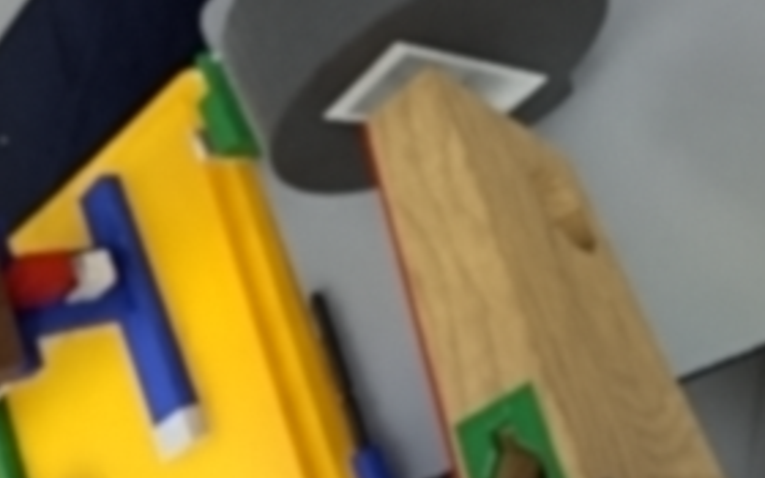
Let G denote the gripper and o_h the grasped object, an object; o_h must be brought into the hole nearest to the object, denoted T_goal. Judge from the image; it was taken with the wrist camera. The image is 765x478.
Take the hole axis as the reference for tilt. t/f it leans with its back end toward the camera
true
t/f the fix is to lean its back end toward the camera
false
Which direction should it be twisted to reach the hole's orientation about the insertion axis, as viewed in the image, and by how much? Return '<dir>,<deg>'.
counterclockwise,6
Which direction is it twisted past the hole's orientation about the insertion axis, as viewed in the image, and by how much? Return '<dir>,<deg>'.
clockwise,6
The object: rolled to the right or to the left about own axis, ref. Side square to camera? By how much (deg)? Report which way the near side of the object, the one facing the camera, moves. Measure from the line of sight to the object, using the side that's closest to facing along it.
left, 26 deg
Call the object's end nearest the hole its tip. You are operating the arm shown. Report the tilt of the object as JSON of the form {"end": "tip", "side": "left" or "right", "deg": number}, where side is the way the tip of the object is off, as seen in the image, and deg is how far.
{"end": "tip", "side": "right", "deg": 7}
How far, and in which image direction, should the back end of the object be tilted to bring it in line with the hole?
7° to the right
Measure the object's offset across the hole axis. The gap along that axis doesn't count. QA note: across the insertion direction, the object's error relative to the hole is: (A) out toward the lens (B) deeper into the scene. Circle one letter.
A
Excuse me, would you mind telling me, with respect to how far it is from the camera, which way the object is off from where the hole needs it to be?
Too near the camera
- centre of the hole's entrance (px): (449, 95)
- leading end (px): (475, 142)
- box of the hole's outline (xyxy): [343, 52, 534, 125]
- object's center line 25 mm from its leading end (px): (500, 208)
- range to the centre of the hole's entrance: 22.0 cm
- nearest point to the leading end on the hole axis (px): (478, 144)
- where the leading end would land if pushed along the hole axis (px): (445, 91)
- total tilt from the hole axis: 20 deg
